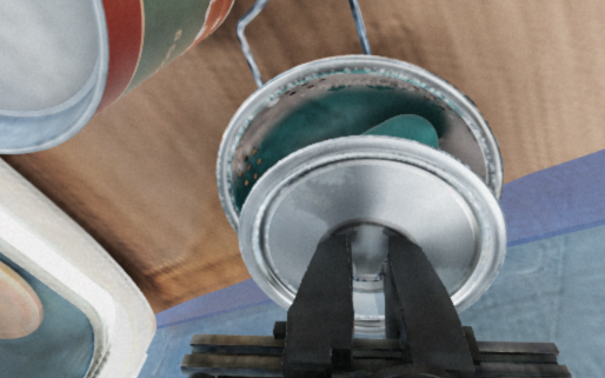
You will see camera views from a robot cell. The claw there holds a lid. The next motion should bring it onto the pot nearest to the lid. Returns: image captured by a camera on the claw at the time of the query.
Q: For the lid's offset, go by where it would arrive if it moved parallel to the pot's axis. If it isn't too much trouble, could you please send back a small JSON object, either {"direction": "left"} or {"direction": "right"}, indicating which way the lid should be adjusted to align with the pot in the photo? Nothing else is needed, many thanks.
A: {"direction": "left"}
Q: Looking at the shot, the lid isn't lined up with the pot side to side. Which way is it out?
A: Right
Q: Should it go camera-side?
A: Yes.
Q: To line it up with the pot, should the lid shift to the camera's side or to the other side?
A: the camera's side
